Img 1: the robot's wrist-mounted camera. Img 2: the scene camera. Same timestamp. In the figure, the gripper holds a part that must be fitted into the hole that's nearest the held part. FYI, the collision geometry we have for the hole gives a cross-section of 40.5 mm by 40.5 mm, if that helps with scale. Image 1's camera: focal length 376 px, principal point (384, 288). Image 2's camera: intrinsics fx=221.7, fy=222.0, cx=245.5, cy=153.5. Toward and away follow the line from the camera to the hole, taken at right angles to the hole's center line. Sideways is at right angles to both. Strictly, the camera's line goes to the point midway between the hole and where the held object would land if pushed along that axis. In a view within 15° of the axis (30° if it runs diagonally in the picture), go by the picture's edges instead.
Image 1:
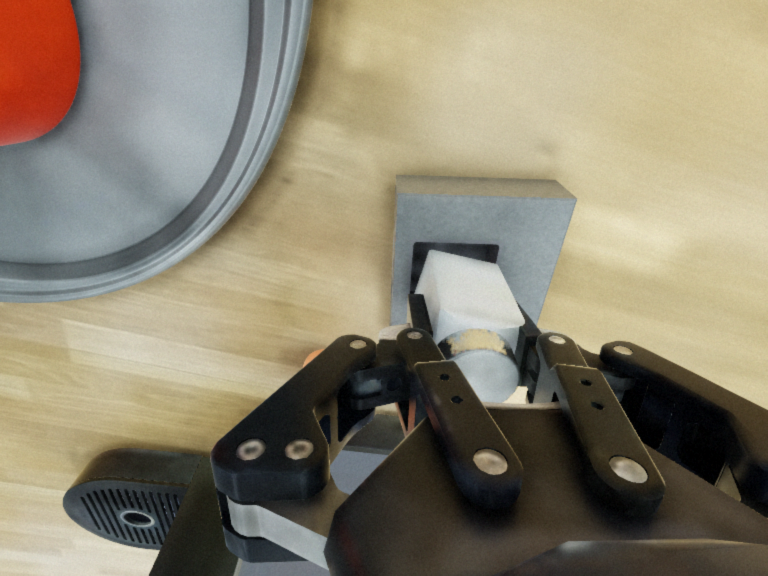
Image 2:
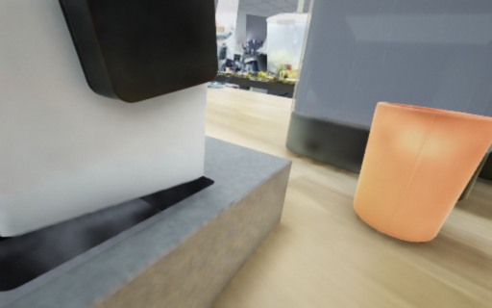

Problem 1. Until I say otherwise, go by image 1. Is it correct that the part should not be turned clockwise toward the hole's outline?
Yes
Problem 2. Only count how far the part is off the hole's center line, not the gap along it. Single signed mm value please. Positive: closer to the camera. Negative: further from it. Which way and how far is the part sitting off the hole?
-2.3
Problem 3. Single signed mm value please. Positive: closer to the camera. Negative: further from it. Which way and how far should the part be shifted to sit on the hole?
2.3
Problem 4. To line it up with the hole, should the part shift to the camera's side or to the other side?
the camera's side
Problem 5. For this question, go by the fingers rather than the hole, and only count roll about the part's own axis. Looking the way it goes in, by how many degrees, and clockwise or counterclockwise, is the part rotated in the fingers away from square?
It's rotated 12° clockwise away from square.
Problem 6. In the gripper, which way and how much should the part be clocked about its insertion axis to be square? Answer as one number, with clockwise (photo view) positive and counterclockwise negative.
-12°
